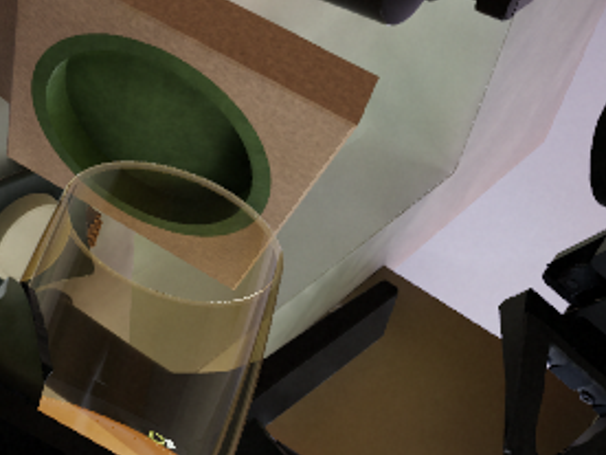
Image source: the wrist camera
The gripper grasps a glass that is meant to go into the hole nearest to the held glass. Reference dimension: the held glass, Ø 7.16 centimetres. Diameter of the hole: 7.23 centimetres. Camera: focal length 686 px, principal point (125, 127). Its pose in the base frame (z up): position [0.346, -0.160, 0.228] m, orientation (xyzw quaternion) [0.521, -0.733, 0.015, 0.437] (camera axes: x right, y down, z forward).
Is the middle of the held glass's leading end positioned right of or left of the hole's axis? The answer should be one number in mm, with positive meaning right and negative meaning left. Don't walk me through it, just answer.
22.5
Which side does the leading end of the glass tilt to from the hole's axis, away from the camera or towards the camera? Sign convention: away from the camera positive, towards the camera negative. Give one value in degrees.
3
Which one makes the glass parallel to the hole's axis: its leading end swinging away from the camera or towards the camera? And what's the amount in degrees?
Towards, 3 degrees
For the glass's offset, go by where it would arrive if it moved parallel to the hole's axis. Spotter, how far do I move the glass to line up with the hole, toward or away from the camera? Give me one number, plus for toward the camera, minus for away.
+12.6 mm
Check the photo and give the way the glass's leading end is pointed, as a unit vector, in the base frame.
[0.12, -0.87, -0.48]
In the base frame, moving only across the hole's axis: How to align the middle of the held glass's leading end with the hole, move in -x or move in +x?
+x
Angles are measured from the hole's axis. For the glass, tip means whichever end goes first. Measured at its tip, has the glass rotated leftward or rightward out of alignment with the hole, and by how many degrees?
Leftward, 9°
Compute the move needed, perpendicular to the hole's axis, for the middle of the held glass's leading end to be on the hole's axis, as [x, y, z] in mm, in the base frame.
[21.0, 6.9, -13.3]
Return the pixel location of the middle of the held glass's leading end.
(168, 238)
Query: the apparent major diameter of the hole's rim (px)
233 px
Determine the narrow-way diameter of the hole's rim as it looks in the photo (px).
136 px
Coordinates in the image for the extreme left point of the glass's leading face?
(64, 188)
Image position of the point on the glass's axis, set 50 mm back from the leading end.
(113, 389)
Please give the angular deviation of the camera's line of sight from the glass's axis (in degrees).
58 degrees
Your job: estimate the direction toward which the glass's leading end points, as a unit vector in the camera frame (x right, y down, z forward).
[0.33, -0.70, 0.64]
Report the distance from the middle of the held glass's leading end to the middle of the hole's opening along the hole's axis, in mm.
15.9 mm
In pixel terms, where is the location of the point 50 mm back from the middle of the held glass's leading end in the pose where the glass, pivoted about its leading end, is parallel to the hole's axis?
(85, 377)
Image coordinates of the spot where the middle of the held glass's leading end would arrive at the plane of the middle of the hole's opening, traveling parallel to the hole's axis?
(190, 202)
